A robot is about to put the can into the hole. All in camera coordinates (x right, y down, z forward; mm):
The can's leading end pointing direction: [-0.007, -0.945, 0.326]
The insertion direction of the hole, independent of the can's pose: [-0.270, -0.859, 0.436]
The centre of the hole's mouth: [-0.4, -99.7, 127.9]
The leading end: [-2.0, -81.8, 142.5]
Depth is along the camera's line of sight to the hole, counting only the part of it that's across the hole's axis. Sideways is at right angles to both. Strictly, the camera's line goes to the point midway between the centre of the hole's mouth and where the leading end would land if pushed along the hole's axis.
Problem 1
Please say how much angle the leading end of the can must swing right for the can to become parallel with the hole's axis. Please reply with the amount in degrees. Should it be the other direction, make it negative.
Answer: -17
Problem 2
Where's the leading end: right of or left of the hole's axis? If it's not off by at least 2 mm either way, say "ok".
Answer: Left
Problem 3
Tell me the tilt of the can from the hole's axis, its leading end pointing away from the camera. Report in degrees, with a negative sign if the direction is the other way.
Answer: -1
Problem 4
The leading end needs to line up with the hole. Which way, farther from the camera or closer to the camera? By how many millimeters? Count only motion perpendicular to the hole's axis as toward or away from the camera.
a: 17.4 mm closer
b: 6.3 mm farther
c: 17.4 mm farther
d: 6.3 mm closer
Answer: a
